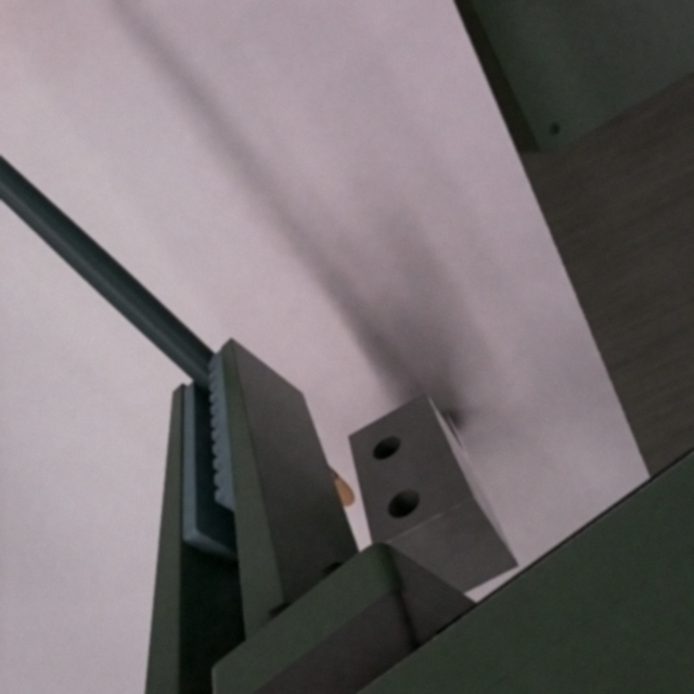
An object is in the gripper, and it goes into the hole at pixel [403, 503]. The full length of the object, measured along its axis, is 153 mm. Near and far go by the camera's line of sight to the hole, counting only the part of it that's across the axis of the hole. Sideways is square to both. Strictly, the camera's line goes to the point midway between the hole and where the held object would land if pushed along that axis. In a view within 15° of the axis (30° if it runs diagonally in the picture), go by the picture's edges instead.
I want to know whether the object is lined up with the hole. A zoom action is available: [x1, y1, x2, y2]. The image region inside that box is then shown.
[290, 420, 460, 590]
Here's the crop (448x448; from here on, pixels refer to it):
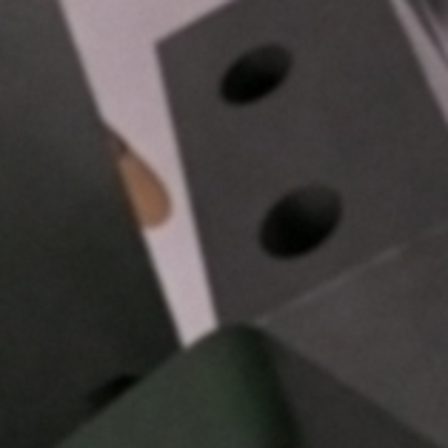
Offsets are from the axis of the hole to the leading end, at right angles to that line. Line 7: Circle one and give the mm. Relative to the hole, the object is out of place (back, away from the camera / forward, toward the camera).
Forward, toward the camera, 1.7 mm
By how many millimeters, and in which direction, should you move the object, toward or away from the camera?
1.7 mm away from the camera
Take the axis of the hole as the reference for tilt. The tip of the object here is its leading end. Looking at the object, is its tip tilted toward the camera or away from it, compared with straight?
toward
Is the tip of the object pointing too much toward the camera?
Yes
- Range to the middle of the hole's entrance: 16.7 cm
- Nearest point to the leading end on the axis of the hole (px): (242, 144)
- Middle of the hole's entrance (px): (300, 221)
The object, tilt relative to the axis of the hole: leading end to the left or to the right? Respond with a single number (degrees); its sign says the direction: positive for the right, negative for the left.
+7
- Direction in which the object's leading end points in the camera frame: [0.67, 0.69, 0.26]
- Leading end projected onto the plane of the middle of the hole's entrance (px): (226, 299)
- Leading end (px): (164, 224)
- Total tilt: 15 deg
